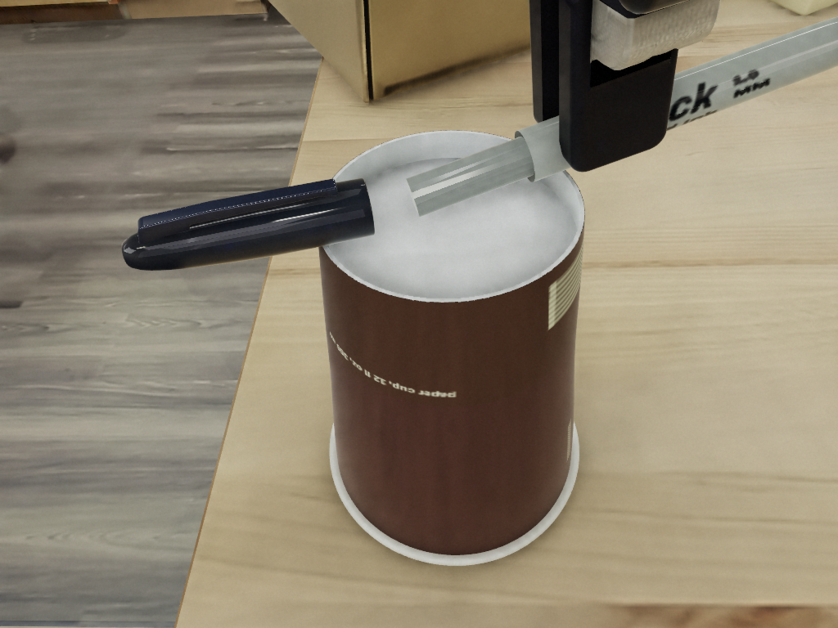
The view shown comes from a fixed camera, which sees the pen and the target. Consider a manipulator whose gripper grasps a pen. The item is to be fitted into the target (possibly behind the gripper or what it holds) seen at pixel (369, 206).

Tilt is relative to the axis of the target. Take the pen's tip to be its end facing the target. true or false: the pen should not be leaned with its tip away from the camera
true
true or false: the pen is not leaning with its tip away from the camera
false
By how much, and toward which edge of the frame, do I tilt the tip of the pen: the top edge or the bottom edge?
9° toward the top edge
